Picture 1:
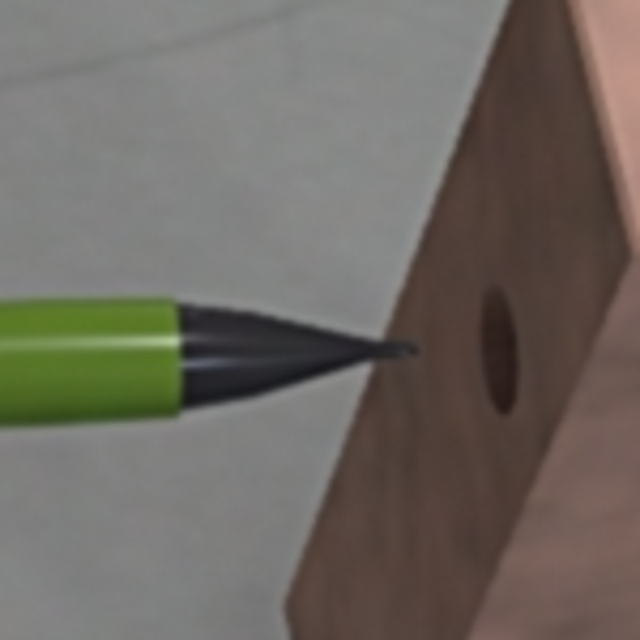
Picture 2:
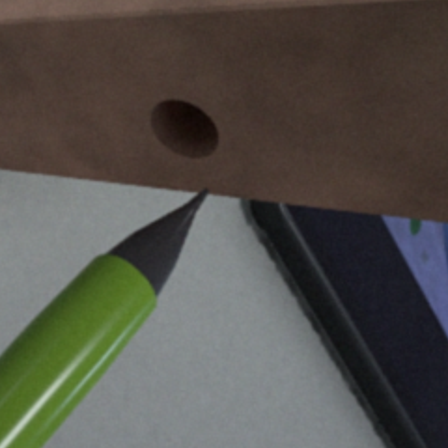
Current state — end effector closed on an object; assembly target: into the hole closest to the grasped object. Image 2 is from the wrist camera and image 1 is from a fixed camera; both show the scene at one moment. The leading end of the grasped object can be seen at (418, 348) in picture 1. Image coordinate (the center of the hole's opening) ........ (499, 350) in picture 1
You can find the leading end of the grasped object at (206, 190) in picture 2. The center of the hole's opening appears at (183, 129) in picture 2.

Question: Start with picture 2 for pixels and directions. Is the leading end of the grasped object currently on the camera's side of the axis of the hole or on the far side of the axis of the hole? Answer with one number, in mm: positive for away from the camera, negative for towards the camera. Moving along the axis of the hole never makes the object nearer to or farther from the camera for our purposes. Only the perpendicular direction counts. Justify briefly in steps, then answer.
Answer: Picture 2: leading end at (206, 190), hole at (183, 129)
Picture 1: leading end at (418, 348), hole at (499, 350)
Let g be the gap along the axis, d the offset away from picture 2's camera, and s the offset to the right in picture 2
s ≈ 7.1 mm
In picture 2 it looks 4.9 mm out along the axis: 0.75 g + 0.66 d - 0.03 s = 4.9
In picture 1 it looks -0.7 mm across the axis (down is positive): 0.98 d + 0.17 s = -0.7
Solving: g = 8.5 mm, d = -1.9 mm
=> -1.9
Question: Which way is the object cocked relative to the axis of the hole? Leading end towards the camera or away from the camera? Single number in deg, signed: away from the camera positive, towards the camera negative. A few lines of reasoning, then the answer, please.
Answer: If it were straight, the object would be seen about 52° from end-on
It's seen about 50° from end-on
Its back end leans 52 - 50 = 2° towards the camera, so its leading end points away from the camera
=> 2
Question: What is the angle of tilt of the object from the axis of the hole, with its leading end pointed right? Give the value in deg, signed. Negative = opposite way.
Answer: 8
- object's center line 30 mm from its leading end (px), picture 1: (33, 363)
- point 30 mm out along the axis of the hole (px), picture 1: (129, 381)
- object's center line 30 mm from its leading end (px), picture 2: (66, 348)
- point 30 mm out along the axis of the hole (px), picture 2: (76, 287)
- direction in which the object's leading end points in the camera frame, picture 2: [0.63, -0.62, 0.48]
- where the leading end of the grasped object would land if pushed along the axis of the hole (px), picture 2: (232, 148)
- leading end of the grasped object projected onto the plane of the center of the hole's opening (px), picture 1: (524, 339)
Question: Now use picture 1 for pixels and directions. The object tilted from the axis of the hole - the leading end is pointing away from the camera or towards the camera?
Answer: towards
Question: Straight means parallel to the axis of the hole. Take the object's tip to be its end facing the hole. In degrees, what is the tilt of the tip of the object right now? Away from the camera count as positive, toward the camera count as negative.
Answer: -7°
